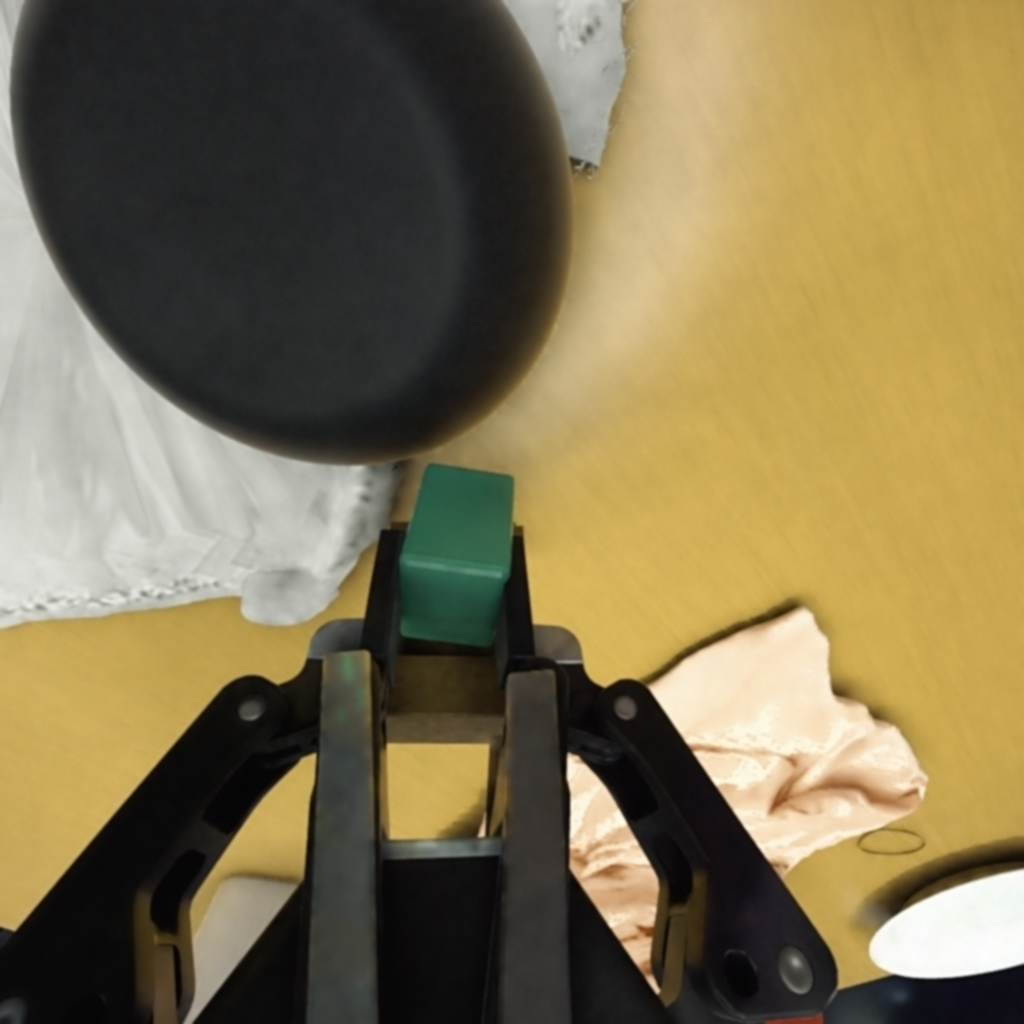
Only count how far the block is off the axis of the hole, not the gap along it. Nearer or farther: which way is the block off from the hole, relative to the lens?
Nearer

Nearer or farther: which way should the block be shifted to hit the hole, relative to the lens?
Farther

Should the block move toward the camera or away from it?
away

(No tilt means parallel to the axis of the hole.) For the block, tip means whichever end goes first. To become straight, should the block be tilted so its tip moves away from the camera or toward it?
It should be tilted so its tip moves away from the camera.

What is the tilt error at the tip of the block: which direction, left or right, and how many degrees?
Left, 6°

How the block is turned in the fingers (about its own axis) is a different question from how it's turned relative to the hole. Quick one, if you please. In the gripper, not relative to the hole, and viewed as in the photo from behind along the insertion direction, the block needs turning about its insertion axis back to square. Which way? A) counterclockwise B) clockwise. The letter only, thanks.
A

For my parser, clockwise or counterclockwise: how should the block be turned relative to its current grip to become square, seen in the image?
counterclockwise

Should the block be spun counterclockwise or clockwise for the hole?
Counterclockwise

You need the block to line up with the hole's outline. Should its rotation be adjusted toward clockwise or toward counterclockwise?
It should be adjusted toward counterclockwise.

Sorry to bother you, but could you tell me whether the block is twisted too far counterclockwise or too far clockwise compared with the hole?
Clockwise

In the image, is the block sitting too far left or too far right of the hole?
Right

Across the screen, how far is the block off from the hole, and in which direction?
1.8 mm to the right
